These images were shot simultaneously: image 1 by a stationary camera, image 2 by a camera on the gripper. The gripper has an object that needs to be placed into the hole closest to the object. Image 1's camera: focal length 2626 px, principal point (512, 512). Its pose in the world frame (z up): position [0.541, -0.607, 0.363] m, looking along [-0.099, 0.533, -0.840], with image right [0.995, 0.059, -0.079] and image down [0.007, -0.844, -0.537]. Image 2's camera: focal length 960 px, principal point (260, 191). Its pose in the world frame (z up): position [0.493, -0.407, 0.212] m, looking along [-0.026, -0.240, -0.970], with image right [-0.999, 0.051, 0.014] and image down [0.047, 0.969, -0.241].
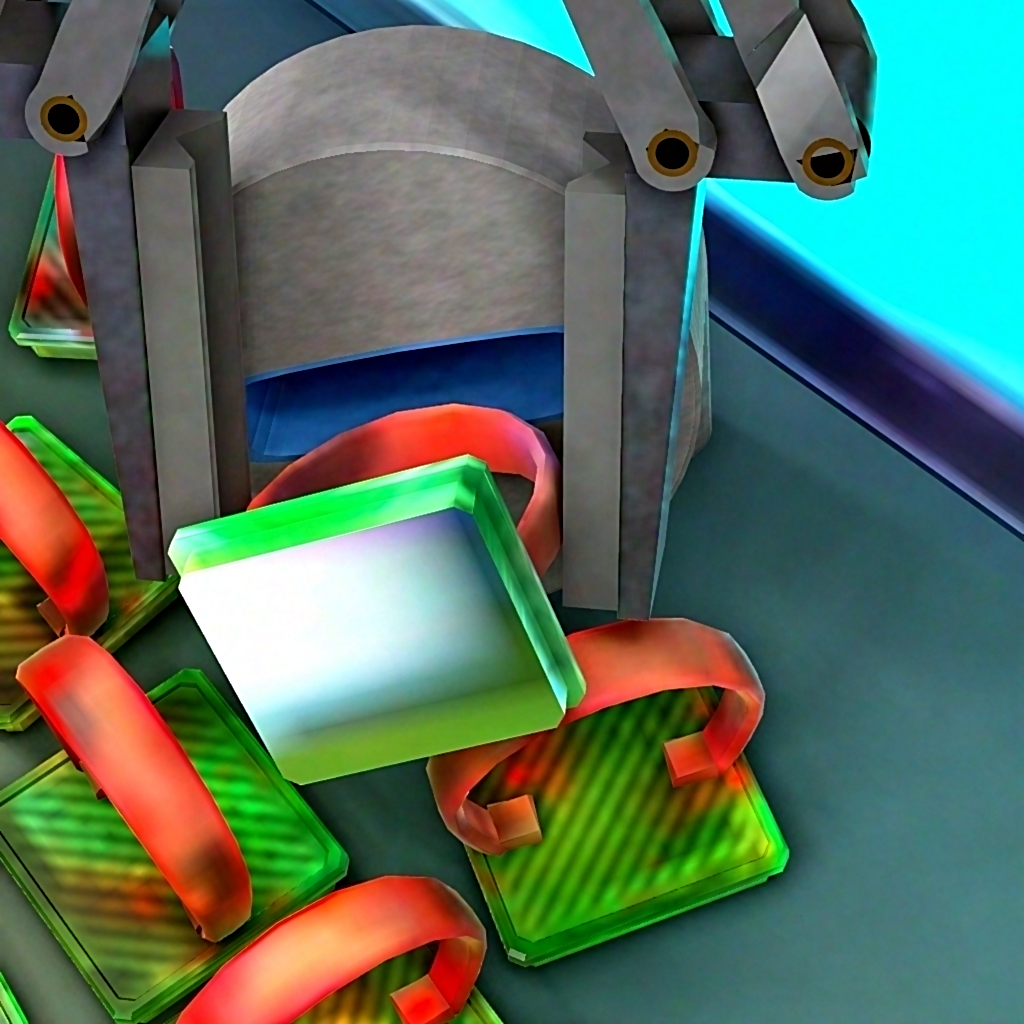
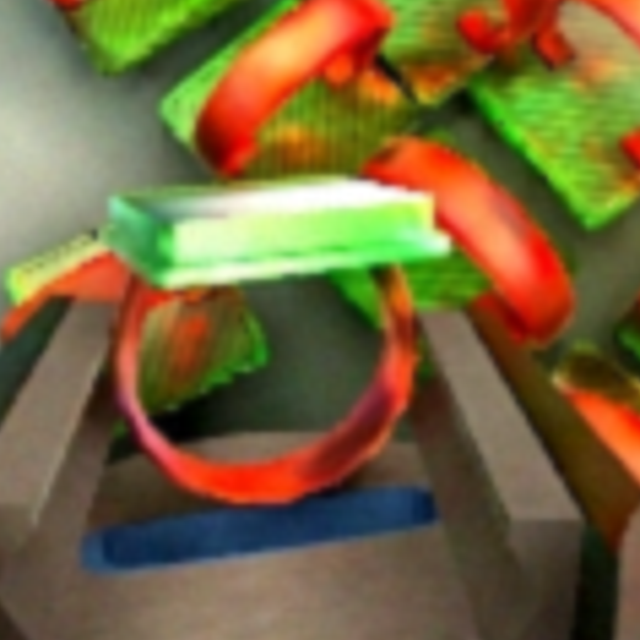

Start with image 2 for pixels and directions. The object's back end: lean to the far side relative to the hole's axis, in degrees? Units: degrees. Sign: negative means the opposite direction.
-1.0

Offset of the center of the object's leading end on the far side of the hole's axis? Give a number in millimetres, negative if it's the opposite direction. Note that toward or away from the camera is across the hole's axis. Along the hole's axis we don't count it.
6

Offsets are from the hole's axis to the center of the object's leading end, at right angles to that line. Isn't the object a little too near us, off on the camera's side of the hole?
No
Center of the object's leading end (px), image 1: (414, 440)
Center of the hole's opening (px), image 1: (414, 395)
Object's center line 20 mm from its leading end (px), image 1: (398, 523)
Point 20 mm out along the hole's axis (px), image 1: (398, 479)
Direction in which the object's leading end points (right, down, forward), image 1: [0.08, -0.60, 0.80]
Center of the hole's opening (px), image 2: (275, 524)
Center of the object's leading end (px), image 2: (274, 493)
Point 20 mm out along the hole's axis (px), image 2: (270, 397)
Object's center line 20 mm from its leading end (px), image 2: (269, 371)
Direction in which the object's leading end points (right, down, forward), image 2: [0.05, 0.99, 0.12]
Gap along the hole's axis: 2 mm
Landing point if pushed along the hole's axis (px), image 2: (275, 507)
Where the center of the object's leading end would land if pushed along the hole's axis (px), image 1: (416, 431)

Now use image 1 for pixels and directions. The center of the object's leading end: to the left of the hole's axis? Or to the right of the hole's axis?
Right

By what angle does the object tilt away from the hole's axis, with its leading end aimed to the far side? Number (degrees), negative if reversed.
1.0

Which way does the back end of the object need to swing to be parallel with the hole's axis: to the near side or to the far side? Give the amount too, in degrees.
1.0 degrees to the far side
